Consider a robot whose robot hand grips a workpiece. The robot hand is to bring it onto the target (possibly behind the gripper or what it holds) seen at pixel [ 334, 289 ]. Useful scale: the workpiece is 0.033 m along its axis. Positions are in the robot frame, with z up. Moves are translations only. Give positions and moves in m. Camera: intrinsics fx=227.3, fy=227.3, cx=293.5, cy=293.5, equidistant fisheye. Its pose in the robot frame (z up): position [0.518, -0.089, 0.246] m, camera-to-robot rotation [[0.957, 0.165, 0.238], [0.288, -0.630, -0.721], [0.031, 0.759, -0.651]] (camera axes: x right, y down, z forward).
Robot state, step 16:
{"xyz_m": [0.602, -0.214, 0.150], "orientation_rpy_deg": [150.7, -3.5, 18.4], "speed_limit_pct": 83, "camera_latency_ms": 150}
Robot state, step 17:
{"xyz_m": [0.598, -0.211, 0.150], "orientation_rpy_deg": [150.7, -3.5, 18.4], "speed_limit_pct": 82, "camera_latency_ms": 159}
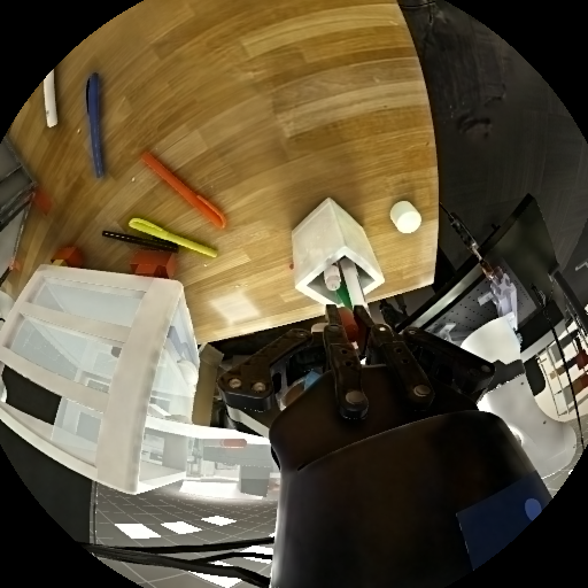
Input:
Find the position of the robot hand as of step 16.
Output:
[0.602, -0.214, 0.150]
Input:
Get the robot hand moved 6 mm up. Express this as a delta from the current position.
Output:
[0.000, 0.000, 0.006]
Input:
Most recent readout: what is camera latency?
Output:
159 ms
